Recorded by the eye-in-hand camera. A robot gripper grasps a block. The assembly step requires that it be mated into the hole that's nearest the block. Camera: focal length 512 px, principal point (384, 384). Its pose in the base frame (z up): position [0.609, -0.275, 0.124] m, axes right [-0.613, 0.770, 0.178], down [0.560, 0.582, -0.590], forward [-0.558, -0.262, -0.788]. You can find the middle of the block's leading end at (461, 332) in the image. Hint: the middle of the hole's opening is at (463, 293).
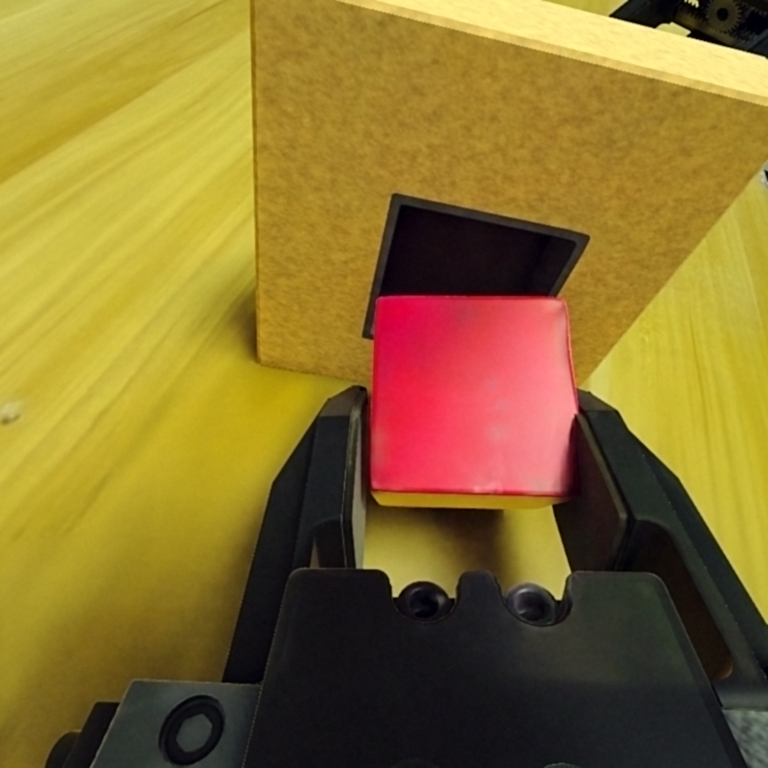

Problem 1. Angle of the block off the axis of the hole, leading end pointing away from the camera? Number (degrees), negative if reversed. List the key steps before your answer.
If it were straight, the block would be seen about 47° from end-on
It's seen about 68° from end-on
Its rear end leans 68 - 47 = 21° away from the camera, so its leading end points toward the camera
Final answer: -21
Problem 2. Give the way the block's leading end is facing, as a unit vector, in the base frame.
[-0.71, -0.61, 0.34]
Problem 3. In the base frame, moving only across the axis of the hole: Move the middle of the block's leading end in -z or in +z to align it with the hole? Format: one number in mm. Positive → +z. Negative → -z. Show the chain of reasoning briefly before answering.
Move right ≈ 0.7 mm, along [-0.53, 0.79, 0.31]
Move away from the camera ≈ -3.7 mm, along [-0.17, 0.26, -0.95]
z: 0.7 × 0.31 + -3.7 × -0.95 = 3.7 mm
Final answer: +3.7
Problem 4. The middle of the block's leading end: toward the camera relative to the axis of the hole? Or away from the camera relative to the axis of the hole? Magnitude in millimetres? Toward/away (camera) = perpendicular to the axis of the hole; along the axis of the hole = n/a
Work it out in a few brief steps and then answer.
Leading end at (461, 332), hole at (463, 293)
Gap along the axis ≈ 9.7 mm
Pushed straight in, it lands at (460, 304)
Its miss has a component of 11.2 px away from the camera
Scale that way ≈ 3.01 px/mm
Offset = 11.2 / 3.01 = 3.7 mm
Final answer: Away, 3.7 mm
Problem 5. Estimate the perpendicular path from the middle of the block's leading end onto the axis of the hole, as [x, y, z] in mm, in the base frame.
[0.3, -0.4, 3.8]
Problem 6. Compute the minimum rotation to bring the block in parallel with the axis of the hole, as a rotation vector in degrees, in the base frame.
[11, -17, -6]
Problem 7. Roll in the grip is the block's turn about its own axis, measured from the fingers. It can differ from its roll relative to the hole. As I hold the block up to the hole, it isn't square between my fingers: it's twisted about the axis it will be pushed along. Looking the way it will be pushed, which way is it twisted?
Clockwise
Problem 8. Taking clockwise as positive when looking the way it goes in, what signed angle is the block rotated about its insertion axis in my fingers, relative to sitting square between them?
2°
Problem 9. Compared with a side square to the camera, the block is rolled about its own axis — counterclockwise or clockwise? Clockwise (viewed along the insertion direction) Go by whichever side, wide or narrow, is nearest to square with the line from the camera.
Clockwise
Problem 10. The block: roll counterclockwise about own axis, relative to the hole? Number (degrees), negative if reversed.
+11
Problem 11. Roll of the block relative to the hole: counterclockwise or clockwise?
Counterclockwise
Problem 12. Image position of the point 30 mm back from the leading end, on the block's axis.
(463, 458)
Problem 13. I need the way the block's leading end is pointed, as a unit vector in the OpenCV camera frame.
[0.03, -0.96, 0.29]
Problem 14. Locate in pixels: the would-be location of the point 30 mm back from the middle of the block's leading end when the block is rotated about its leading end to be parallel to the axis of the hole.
(463, 441)
